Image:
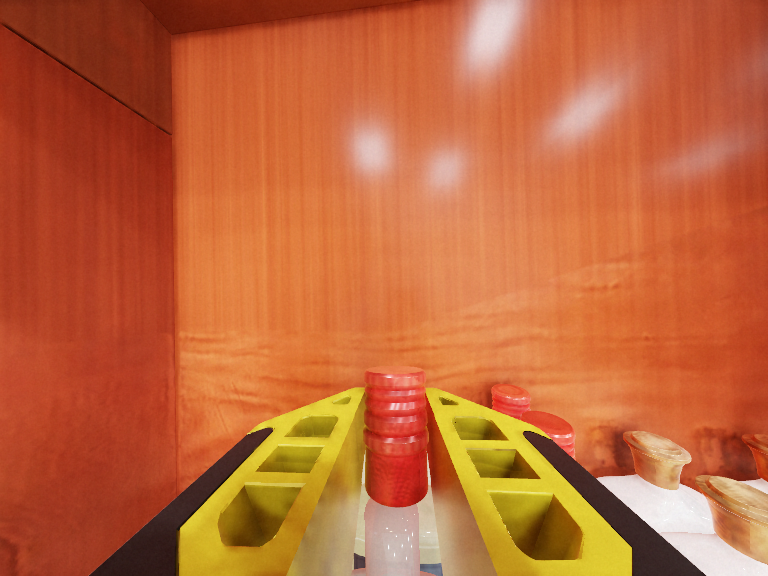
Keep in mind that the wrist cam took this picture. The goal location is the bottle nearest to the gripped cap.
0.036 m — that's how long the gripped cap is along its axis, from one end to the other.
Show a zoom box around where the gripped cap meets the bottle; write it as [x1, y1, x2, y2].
[250, 260, 530, 540]
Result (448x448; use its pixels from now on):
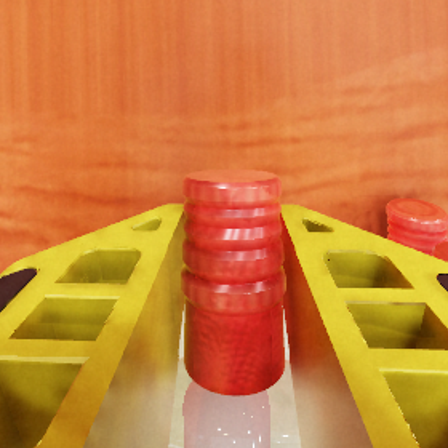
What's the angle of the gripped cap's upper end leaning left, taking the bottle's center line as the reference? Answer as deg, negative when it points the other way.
-1
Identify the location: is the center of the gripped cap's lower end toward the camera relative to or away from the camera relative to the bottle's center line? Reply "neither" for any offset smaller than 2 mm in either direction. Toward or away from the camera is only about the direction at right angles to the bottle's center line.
toward
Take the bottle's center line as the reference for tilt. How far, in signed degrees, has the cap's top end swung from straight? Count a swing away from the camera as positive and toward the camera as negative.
+12°
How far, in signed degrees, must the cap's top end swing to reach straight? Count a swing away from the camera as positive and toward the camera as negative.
-12°
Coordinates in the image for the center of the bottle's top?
x=226, y=401
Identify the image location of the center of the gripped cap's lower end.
x=234, y=361
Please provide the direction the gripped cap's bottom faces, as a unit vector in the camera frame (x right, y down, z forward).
[0.01, 0.98, -0.21]
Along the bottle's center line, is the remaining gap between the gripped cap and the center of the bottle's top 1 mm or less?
no
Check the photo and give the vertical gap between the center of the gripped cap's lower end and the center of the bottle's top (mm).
10.9 mm
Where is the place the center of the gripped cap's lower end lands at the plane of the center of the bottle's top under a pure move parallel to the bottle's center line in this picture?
x=235, y=414
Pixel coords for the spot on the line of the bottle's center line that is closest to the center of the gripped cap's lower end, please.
x=224, y=350
